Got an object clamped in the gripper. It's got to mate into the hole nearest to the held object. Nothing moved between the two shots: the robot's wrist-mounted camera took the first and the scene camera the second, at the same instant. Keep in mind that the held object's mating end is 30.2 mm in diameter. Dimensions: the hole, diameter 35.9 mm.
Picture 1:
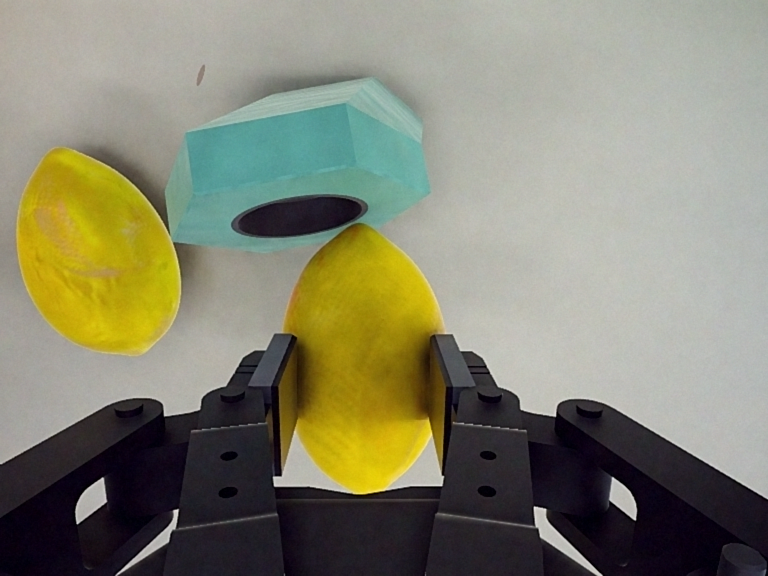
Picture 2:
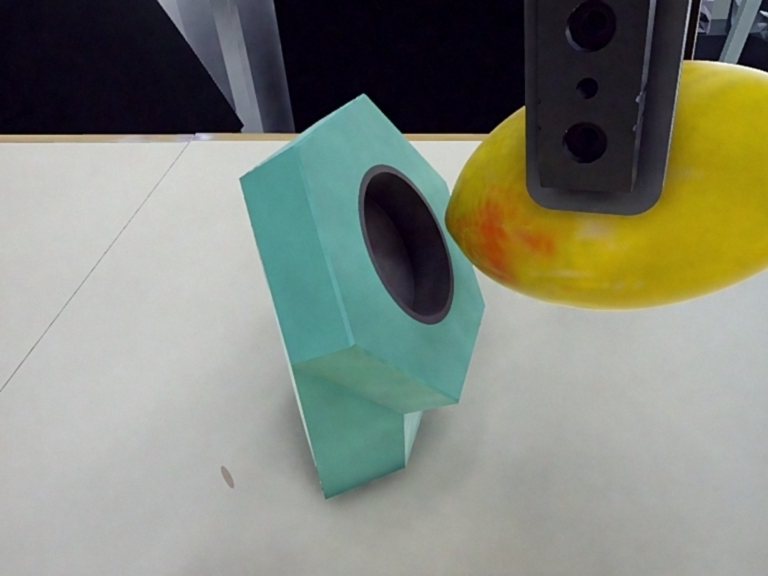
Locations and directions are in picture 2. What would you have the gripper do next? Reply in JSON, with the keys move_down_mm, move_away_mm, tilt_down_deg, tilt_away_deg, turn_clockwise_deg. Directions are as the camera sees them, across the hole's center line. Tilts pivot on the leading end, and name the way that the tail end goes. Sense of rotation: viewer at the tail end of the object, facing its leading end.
{"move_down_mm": 1.4, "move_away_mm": -16.6, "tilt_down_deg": -12, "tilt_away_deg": 5, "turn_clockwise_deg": 0}
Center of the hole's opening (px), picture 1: [301, 218]
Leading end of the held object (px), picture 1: [358, 222]
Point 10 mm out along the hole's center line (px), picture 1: [306, 251]
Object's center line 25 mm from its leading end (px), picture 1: [361, 307]
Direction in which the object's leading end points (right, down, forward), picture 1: [-0.03, -1.00, -0.02]
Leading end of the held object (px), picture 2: [446, 222]
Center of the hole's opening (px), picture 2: [411, 243]
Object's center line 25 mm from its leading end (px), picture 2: [543, 206]
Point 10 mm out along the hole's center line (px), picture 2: [448, 228]
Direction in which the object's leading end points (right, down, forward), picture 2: [-0.82, 0.08, 0.57]
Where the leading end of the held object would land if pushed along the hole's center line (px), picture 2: [435, 227]
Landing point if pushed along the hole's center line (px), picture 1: [356, 212]
